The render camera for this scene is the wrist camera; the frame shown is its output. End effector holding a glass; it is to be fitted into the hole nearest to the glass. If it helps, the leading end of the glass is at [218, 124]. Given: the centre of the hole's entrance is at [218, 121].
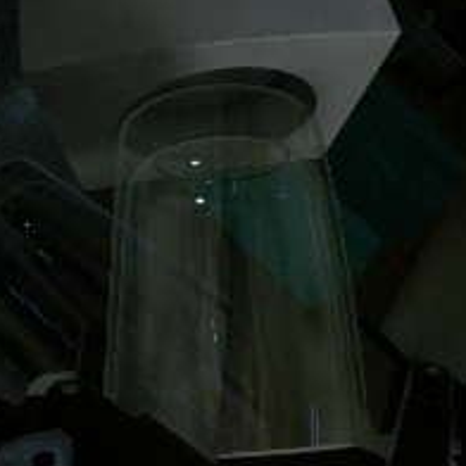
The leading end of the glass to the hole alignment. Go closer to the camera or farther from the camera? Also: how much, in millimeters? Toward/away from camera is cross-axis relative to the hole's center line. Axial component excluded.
Farther, 5.7 mm

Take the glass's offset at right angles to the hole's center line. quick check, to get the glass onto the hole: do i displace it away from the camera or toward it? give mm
away from the camera, 5.7 mm

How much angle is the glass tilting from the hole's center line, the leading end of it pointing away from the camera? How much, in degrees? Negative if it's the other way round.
-1

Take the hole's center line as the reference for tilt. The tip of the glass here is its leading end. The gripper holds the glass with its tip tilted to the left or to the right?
The tip is tilted to the right.

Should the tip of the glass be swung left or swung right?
It should be swung left.

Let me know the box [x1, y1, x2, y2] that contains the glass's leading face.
[124, 80, 312, 157]

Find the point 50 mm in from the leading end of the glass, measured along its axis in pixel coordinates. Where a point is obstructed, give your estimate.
[229, 279]

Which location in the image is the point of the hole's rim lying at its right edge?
[317, 104]

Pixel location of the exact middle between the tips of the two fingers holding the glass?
[222, 334]

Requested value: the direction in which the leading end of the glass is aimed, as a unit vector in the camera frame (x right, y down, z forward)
[-0.04, -1.00, 0.07]

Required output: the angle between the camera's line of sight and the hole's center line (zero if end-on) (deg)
65°

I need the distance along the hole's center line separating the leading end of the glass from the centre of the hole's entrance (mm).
3.8 mm

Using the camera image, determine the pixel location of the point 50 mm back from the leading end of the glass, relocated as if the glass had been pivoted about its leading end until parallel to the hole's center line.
[248, 276]

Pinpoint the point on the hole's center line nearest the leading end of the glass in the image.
[220, 131]

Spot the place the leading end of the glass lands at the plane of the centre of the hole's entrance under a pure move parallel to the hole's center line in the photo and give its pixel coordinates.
[216, 114]
